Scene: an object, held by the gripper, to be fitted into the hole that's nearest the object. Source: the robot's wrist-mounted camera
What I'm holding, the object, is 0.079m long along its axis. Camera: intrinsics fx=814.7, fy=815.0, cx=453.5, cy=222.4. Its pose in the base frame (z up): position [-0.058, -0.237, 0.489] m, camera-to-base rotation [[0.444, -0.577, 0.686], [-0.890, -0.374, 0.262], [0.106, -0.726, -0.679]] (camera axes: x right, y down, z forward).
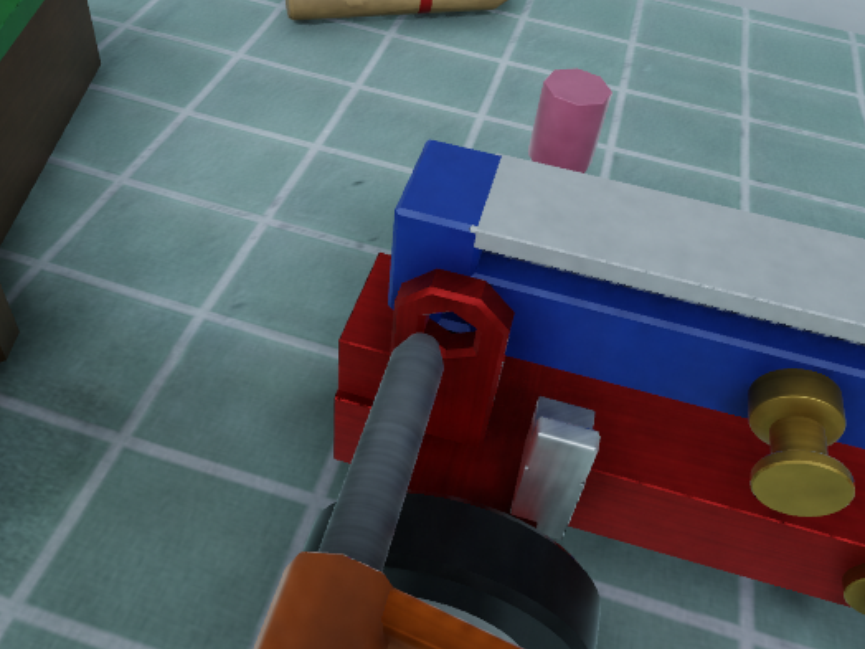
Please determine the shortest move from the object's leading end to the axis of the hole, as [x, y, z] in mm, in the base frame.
[0.5, -2.4, -6.1]
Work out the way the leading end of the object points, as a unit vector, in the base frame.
[0.97, 0.23, -0.01]
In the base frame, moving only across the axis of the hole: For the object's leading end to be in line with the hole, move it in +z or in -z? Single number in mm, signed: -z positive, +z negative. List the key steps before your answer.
Move right ≈ 3.2 mm, along [0.21, -0.97, -0.12]
Move away from the camera ≈ 5.8 mm, along [-0.03, 0.11, -0.99]
z: 3.2 × -0.12 + 5.8 × -0.99 = -6.1 mm
Answer: 6.1
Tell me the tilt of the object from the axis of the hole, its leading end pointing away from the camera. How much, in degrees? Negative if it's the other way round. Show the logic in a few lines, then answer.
If it were straight, the object would be seen about 52° from end-on
It's seen about 51° from end-on
Its tail end leans 52 - 51 = 1° toward the camera, so its leading end points away from the camera
Answer: 1
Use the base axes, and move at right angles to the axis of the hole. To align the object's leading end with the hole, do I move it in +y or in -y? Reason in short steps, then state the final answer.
Move right ≈ 3.2 mm, along [0.21, -0.97, -0.12]
Move away from the camera ≈ 5.8 mm, along [-0.03, 0.11, -0.99]
y: 3.2 × -0.97 + 5.8 × 0.11 = -2.5 mm
Answer: -y
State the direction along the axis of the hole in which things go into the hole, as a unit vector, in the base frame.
[0.98, 0.22, 0.00]
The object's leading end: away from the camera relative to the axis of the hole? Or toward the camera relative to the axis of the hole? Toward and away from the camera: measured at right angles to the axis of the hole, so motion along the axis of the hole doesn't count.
Toward
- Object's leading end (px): (424, 342)
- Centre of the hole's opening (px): (447, 335)
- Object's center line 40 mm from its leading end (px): (335, 603)
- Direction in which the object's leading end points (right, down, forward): [0.23, -0.64, 0.74]
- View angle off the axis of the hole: 51°
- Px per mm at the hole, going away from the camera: 3.9
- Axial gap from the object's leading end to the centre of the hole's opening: 7.3 mm
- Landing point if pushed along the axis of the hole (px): (436, 307)
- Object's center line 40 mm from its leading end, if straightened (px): (331, 603)
